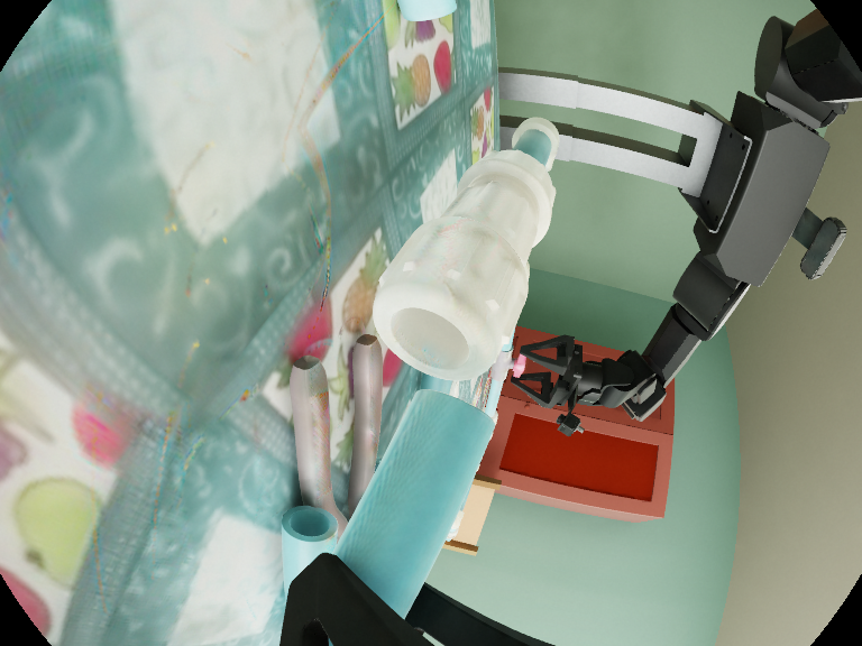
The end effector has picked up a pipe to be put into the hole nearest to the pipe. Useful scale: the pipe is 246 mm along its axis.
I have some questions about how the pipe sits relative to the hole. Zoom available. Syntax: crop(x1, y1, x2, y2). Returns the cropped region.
crop(260, 196, 710, 646)
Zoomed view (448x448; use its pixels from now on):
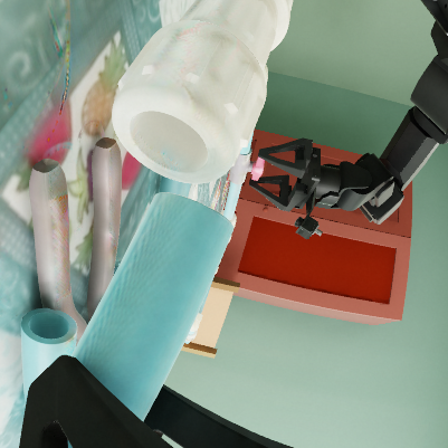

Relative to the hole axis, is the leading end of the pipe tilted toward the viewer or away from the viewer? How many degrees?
Toward, 10°

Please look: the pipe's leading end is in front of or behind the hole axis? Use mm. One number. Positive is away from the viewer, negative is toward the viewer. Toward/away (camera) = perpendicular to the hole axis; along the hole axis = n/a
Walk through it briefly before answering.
Leading end at x=195, y=209, hole at x=167, y=144
Gap along the axis ≈ 11.7 mm
Pushed straight in, it lands at x=211, y=173
Its miss has a component of 5.7 px away from the viewer
Scale that way ≈ 2.14 px/mm
Offset = 5.7 / 2.14 = 2.7 mm
=> 2.7

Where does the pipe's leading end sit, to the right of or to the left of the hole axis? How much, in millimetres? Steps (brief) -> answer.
Leading end at x=195, y=209, hole at x=167, y=144
Gap along the axis ≈ 11.7 mm
Pushed straight in, it lands at x=211, y=173
Its miss has a component of 52.6 px to the right
Scale that way ≈ 3.85 px/mm
Offset = 52.6 / 3.85 = 13.7 mm
=> Right, 13.7 mm
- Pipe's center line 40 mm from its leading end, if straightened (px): x=120, y=362
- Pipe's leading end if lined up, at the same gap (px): x=147, y=180
